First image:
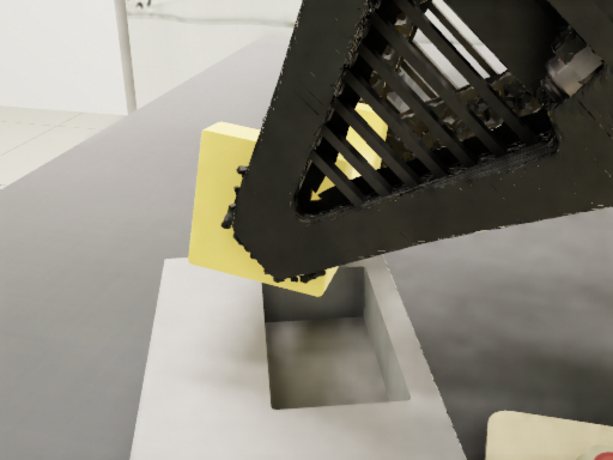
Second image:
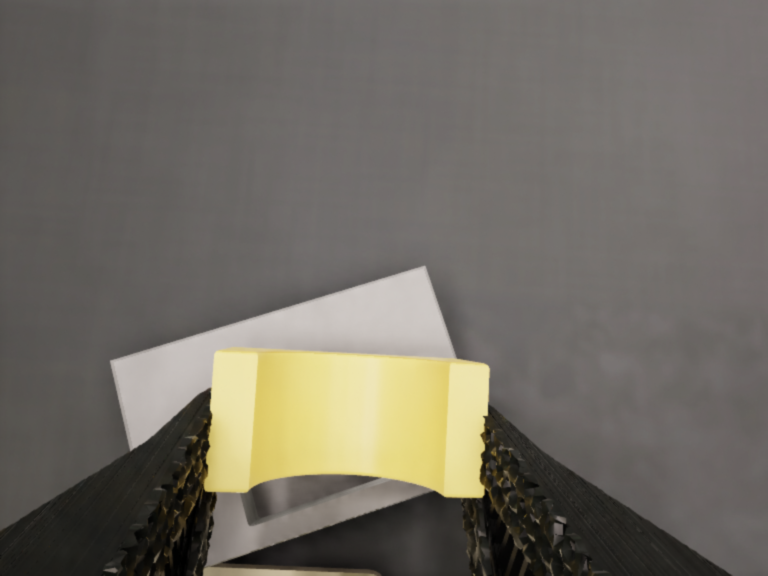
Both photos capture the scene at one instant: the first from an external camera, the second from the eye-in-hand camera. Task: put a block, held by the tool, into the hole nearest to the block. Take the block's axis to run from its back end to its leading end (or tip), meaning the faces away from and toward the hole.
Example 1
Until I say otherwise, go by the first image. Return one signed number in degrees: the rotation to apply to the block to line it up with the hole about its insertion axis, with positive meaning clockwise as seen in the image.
-20

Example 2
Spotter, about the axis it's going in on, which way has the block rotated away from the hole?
Clockwise

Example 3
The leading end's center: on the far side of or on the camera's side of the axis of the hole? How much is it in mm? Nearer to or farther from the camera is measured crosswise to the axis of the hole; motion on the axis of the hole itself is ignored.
far side, 5 mm

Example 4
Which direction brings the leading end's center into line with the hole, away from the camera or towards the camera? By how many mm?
towards, 5 mm

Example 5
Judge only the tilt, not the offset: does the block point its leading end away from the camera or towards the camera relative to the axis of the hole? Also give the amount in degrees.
towards, 4 degrees

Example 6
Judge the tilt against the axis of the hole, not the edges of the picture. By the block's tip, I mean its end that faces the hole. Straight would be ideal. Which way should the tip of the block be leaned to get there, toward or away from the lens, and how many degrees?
Away from the lens, 4°
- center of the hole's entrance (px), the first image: (325, 326)
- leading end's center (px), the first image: (291, 233)
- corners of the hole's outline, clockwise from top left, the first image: (260, 271), (365, 266), (411, 400), (271, 410)
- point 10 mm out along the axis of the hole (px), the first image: (325, 291)
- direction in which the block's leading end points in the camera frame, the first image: [-0.15, 0.92, 0.36]
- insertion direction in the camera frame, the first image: [0.01, 0.90, 0.43]
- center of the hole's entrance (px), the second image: (335, 442)
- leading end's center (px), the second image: (342, 409)
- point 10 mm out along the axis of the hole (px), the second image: (333, 443)
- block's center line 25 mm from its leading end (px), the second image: (350, 424)
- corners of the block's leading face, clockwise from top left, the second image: (229, 346), (457, 358), (452, 470), (220, 464)
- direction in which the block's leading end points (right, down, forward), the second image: [-0.13, 0.07, 0.99]
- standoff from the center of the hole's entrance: 23 mm
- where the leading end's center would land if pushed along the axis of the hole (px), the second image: (345, 411)
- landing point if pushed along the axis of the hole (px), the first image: (293, 317)

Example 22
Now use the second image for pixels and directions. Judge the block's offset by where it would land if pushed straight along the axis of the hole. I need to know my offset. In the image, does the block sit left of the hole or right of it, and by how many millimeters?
Right of it, 3 mm
